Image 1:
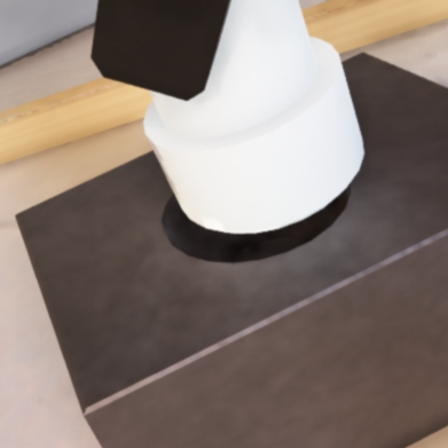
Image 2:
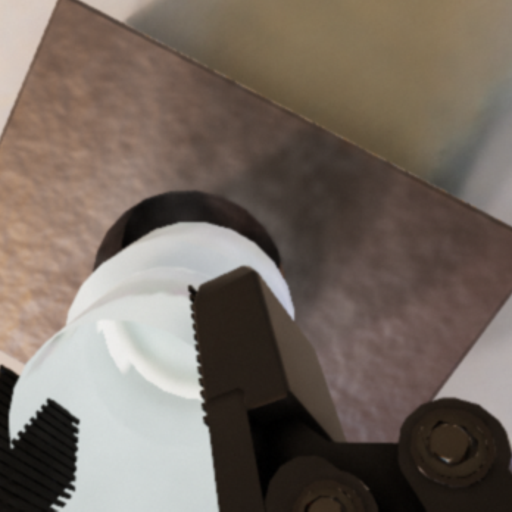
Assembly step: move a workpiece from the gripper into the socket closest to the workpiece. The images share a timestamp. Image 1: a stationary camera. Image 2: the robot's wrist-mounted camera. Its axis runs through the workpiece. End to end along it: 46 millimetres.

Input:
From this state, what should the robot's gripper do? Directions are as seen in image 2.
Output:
Tilt the workpiece's rear end 5° right, pivoting on its leading end. Shift the workpiece 3.6 mm left and 3.0 mm closer to the camera. Then push it straight in.
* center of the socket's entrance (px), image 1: (252, 199)
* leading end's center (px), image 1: (269, 176)
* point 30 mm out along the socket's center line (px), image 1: (214, 66)
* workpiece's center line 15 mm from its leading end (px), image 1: (246, 113)
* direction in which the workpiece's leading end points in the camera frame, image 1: [0.40, 0.72, 0.57]
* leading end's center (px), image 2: (195, 317)
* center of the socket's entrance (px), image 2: (185, 288)
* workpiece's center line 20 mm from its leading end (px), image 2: (172, 359)
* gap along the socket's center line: 4.8 mm
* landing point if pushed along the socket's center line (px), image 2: (198, 308)
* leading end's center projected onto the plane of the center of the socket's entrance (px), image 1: (274, 196)
